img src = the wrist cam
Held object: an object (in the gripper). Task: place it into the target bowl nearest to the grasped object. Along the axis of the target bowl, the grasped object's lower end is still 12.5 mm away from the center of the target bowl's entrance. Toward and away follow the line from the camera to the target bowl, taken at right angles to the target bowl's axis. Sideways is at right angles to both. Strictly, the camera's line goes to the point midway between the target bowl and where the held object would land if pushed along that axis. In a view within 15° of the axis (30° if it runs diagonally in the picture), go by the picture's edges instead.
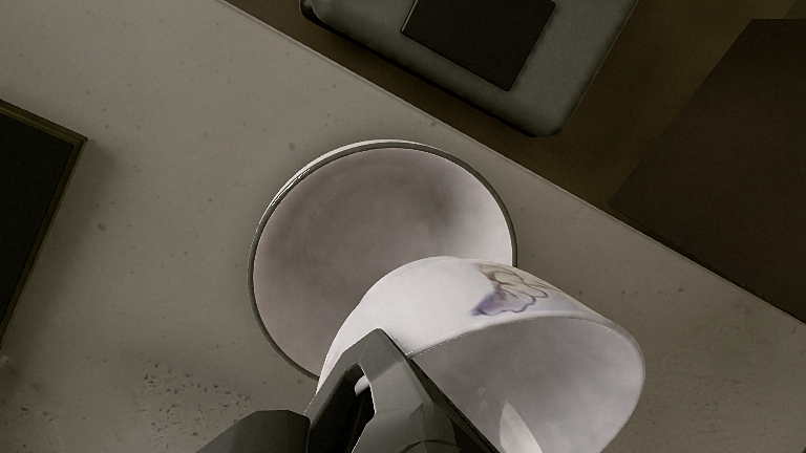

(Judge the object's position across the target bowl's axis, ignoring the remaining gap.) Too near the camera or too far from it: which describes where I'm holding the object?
Too far from it.

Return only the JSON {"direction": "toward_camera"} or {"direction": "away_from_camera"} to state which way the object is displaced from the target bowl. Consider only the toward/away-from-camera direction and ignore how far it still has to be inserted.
{"direction": "away_from_camera"}
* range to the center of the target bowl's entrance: 23.4 cm
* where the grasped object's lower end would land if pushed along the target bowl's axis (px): [417, 297]
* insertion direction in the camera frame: [-0.19, -0.34, 0.92]
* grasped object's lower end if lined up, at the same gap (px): [394, 291]
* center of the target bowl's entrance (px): [388, 277]
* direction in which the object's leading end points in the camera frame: [-0.28, -0.60, 0.75]
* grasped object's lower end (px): [424, 311]
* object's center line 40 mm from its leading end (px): [460, 394]
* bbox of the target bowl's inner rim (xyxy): [253, 148, 513, 389]
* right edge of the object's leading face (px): [491, 282]

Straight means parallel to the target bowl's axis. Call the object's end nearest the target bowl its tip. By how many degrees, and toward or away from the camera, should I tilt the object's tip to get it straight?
18 degrees, away from the camera.

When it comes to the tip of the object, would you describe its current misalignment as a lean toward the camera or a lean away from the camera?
Toward
